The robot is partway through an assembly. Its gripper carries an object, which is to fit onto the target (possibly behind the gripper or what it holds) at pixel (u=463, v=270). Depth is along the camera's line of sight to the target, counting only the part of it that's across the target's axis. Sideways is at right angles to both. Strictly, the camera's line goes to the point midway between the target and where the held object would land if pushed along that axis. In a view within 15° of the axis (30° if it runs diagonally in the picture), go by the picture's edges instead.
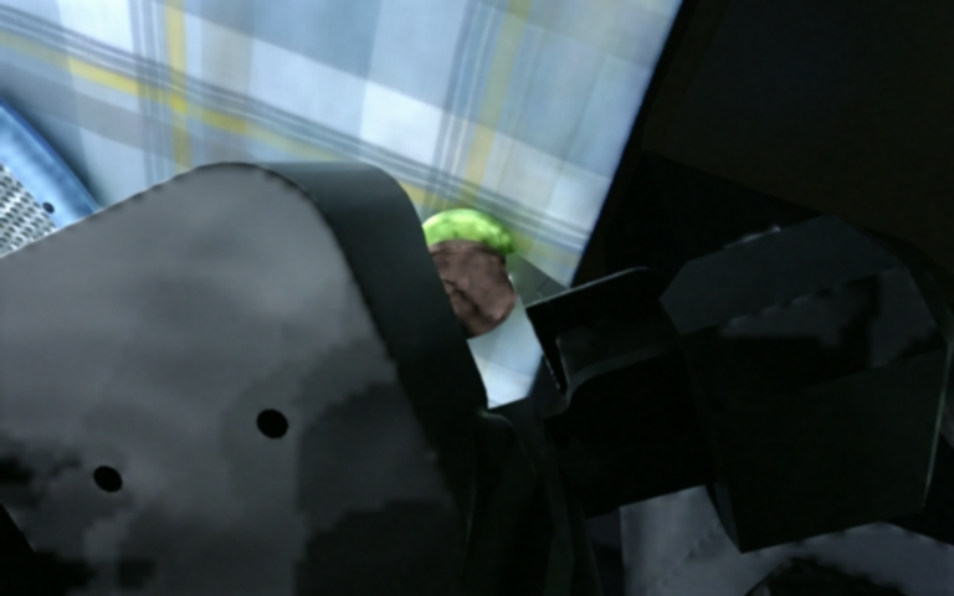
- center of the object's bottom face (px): [457, 287]
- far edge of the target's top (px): [444, 314]
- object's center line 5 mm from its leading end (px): [457, 294]
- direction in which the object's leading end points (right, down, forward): [-0.01, -0.53, 0.85]
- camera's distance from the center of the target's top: 19.0 cm
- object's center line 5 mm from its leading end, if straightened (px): [454, 294]
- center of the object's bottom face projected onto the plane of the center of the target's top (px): [461, 279]

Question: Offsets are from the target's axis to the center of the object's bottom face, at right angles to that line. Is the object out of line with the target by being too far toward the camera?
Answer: No

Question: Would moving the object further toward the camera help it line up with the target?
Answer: Yes

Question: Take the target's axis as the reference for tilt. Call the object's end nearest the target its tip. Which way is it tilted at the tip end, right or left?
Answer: left

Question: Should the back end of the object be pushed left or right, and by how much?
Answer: Left, 10.7°
